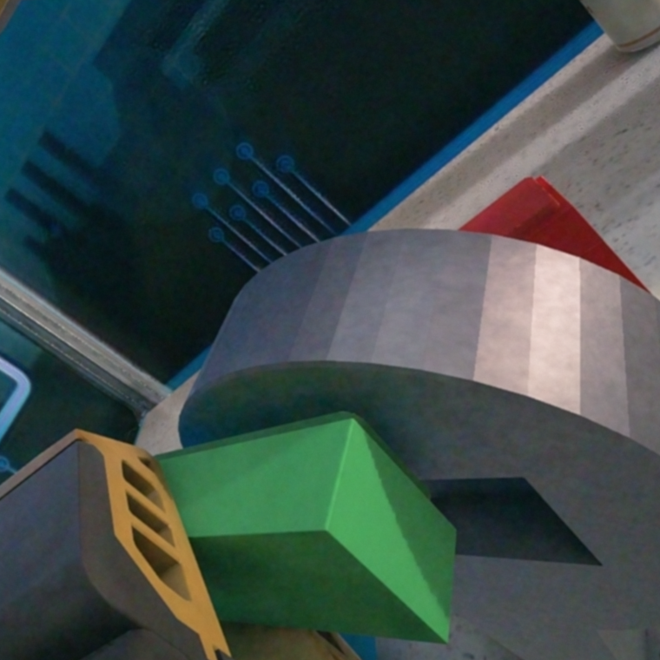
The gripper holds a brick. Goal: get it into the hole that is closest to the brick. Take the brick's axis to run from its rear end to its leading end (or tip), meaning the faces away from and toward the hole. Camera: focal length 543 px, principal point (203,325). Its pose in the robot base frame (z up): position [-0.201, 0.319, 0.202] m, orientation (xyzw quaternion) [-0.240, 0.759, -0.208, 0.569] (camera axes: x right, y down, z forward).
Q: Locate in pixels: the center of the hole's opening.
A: (404,519)
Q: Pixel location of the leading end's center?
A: (272,473)
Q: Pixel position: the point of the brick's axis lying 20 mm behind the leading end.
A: (242,564)
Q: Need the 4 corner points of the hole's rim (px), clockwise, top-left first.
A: (256,484), (523,476), (603,566), (332,544)
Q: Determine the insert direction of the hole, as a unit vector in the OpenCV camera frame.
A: [0.38, -0.74, 0.55]
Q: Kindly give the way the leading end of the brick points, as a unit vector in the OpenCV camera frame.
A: [0.37, -0.67, 0.64]
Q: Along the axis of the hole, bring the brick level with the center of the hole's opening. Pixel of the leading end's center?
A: (281,447)
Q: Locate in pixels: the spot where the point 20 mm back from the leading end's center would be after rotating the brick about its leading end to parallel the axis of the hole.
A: (240,567)
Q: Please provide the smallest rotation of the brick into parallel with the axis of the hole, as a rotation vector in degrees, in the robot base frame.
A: [-3, -2, -6]
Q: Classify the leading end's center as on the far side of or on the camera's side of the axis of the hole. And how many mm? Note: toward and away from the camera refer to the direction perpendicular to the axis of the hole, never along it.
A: Camera's side, 15.7 mm
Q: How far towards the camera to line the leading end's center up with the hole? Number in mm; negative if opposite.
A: -15.7
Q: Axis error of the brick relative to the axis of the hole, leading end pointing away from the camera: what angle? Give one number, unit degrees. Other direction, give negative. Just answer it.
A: 6
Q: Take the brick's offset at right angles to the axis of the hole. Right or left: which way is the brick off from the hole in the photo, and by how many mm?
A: Left, 28.6 mm
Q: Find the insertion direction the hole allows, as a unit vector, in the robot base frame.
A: [0.54, -0.84, 0.00]
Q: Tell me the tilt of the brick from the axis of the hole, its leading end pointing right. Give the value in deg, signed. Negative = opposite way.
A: -1
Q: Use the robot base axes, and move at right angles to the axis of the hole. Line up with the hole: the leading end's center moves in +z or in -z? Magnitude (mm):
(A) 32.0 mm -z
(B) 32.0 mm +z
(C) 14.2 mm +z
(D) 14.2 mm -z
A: A
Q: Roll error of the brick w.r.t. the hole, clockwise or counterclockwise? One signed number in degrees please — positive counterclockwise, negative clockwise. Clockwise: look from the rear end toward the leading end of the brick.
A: 0
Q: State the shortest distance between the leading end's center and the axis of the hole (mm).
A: 32.7 mm
